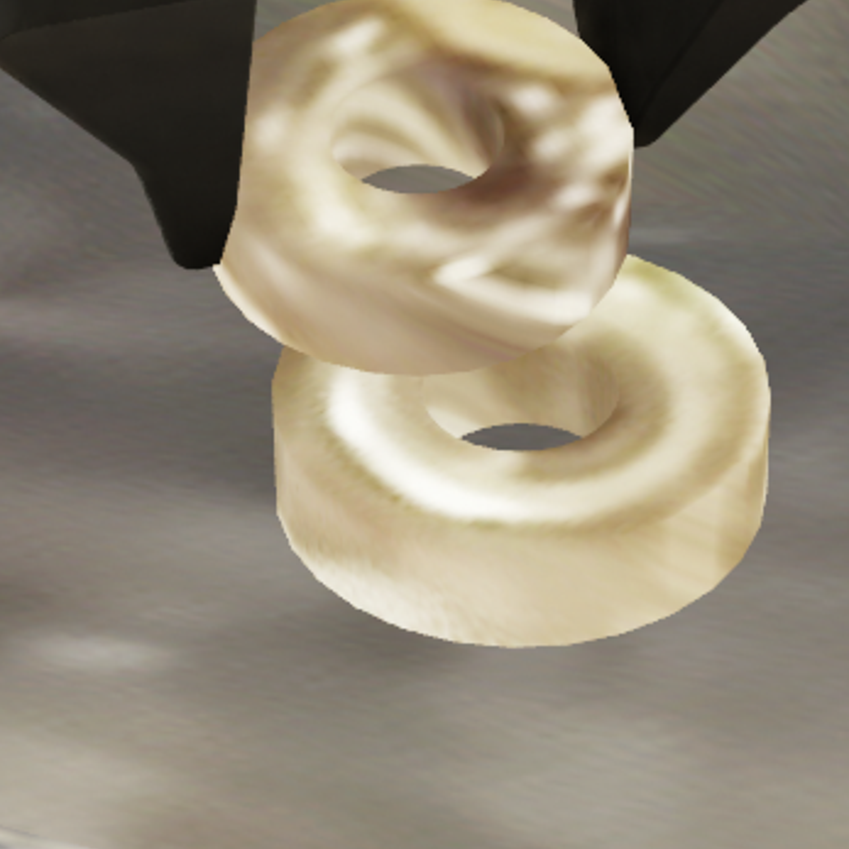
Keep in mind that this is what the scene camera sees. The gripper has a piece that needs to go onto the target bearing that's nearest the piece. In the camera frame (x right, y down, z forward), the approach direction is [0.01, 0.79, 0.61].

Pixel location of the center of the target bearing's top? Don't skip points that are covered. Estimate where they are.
(520, 388)
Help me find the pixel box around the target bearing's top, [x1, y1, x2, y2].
[273, 239, 769, 549]
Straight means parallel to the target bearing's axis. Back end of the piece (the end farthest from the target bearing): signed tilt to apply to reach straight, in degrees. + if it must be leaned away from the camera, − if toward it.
7°
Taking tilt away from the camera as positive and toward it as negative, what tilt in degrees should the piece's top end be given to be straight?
+7°
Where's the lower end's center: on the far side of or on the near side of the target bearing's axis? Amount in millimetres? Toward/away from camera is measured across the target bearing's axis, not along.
Far side, 6 mm
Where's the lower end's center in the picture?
(418, 224)
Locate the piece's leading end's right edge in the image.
(630, 222)
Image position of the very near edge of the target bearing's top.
(523, 550)
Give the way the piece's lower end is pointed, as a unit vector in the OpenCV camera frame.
[0.01, 0.71, 0.71]
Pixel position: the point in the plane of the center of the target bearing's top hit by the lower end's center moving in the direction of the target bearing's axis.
(419, 342)
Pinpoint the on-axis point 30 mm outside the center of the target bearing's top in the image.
(520, 82)
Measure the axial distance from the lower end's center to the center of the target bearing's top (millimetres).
12 mm
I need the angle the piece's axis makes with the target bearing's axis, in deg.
7°
